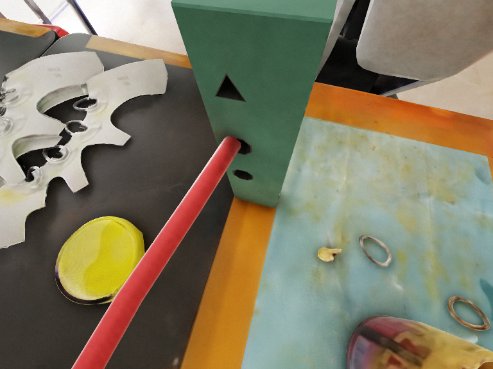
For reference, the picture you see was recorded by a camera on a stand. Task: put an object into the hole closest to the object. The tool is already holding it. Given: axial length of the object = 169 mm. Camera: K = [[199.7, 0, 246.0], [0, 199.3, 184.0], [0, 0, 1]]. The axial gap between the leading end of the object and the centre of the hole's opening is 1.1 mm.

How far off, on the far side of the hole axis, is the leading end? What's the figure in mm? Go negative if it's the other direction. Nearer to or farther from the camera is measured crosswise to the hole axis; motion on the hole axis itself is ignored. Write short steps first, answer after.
Leading end at [233, 142], hole at [238, 146]
Gap along the axis ≈ 1.1 mm
Pushed straight in, it lands at [233, 140]
Its miss has a component of 4.2 px nearer to the camera
Scale that way ≈ 1.02 px/mm
Offset = 4.2 / 1.02 = 4.1 mm
Final answer: -4.1
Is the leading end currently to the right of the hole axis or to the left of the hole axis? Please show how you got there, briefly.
Leading end at [233, 142], hole at [238, 146]
Gap along the axis ≈ 1.1 mm
Pushed straight in, it lands at [233, 140]
Its miss has a component of 6.2 px to the left
Scale that way ≈ 1.99 px/mm
Offset = 6.2 / 1.99 = 3.1 mm
Final answer: Left
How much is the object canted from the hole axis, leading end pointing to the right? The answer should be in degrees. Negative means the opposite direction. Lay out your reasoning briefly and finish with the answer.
Leading end at [233, 142]
50 mm back along its center line: [179, 236]
If it were straight, that would be at [196, 242]
The difference has a component of 18.3 px to the left
At about 2.5 px/mm, that's 18.3 / 2.5 = 7.3 mm
Its tail end leans asin(7.3 / 50) = 8° that way, so its leading end points to the right
Final answer: 8
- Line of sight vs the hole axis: 60°
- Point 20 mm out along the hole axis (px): [226, 180]
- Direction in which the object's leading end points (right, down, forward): [0.41, -0.84, 0.35]
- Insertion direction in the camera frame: [0.27, -0.89, 0.35]
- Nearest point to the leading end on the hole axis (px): [237, 148]
